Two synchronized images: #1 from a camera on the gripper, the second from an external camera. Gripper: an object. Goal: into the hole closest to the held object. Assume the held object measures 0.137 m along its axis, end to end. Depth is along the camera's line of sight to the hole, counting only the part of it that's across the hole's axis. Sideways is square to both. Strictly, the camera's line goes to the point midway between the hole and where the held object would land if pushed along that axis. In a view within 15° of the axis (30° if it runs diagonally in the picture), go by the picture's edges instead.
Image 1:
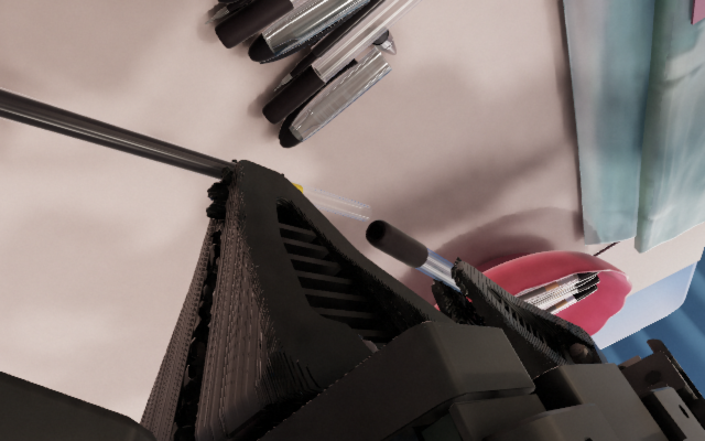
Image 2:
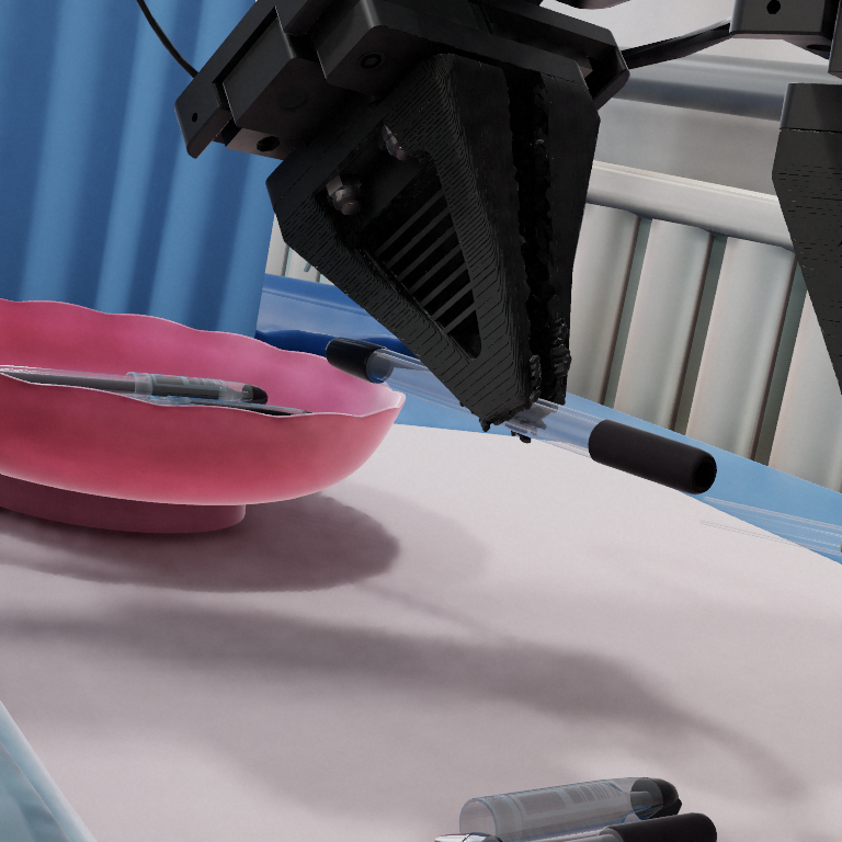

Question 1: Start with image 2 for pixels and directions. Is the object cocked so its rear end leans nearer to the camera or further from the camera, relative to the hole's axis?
further
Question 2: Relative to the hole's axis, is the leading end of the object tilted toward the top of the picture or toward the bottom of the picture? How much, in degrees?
down, 9 degrees
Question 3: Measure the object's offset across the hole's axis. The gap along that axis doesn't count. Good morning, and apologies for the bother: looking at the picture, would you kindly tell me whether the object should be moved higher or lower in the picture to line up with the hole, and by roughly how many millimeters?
Higher, by 6.7 mm
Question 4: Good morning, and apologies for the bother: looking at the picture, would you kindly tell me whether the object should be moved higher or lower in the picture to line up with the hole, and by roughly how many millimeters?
Higher, by 6.7 mm
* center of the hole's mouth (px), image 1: (375, 231)
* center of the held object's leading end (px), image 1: (366, 213)
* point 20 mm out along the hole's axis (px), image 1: (338, 208)
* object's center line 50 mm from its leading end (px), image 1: (244, 176)
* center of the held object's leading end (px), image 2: (703, 510)
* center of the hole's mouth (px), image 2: (703, 474)
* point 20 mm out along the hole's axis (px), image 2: (783, 505)
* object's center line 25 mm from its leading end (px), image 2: (817, 535)
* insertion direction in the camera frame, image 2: [-0.64, -0.28, 0.71]
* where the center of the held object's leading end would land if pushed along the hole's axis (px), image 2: (694, 506)
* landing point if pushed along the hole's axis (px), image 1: (370, 216)
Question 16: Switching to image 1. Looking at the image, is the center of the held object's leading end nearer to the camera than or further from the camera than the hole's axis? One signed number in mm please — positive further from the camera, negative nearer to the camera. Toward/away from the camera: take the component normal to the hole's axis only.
5.8
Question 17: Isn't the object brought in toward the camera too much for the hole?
No
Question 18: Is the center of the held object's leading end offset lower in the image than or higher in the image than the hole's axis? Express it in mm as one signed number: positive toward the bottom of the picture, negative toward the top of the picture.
-3.5
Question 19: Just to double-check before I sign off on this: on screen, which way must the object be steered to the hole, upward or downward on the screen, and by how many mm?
Downward, 3.5 mm
